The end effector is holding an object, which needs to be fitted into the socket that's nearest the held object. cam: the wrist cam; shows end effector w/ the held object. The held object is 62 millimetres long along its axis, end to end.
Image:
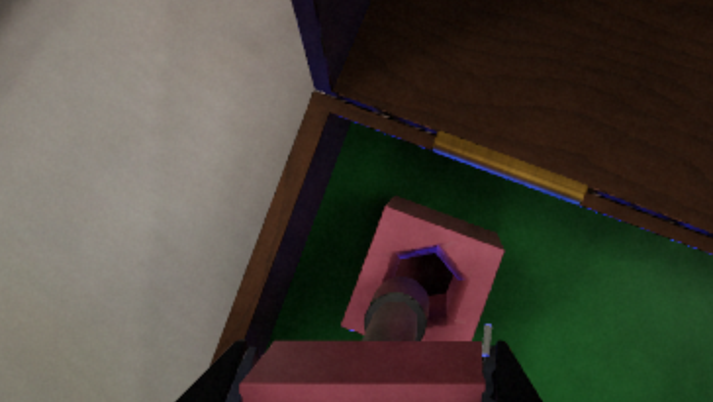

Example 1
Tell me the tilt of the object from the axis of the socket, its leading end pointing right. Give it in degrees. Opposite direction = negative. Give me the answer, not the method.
1
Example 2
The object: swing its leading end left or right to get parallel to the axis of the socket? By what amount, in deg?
1° left
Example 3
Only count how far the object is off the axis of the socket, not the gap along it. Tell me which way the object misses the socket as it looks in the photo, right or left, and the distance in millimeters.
Left, 4 millimeters
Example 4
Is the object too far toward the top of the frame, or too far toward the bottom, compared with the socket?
Too far toward the bottom
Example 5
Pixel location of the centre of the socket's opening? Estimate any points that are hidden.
(422, 288)
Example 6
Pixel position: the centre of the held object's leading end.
(400, 304)
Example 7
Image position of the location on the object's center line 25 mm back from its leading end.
(389, 341)
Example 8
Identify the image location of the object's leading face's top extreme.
(400, 276)
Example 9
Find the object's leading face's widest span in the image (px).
57
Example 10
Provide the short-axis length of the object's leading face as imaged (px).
57
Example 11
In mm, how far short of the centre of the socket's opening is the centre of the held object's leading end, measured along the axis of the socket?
Can't tell exactly from nearly end-on: probably 0 to 9 mm. A side view would help.
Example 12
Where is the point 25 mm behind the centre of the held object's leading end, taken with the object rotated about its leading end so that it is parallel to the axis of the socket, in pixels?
(391, 338)
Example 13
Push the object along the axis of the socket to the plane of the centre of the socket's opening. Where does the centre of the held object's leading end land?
(401, 302)
